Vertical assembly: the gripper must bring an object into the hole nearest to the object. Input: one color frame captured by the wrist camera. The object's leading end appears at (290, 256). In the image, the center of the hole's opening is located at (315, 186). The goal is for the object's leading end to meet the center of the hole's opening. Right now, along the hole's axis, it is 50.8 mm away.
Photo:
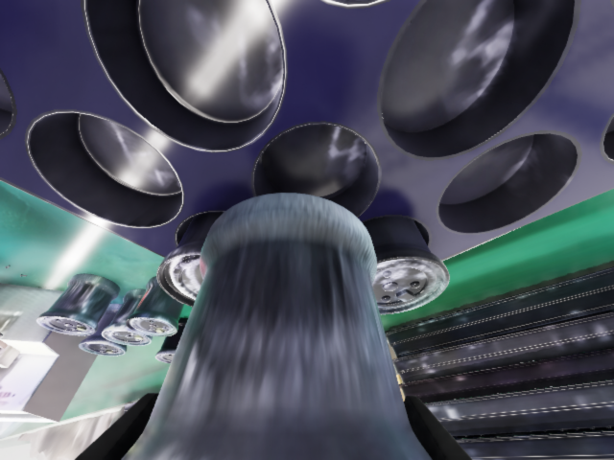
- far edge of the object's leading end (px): (294, 296)
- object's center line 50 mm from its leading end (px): (284, 391)
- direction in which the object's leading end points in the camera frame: [-0.01, -0.71, 0.71]
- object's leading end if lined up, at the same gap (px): (320, 253)
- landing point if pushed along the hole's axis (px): (293, 190)
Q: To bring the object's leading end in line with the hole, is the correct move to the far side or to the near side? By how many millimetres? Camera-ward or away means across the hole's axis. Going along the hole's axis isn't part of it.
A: near side, 2.0 mm
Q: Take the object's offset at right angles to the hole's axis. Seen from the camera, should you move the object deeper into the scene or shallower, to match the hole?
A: Shallower
